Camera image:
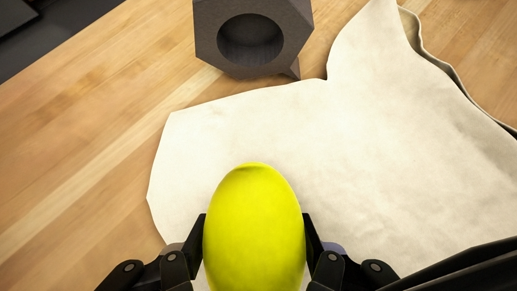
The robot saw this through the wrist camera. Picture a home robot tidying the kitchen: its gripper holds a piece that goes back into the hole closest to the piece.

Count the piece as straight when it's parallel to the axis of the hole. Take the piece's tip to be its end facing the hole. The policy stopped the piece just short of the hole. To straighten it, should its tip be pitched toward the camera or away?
Its tip should be pitched away from the camera.
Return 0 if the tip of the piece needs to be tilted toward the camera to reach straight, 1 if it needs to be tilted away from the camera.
1
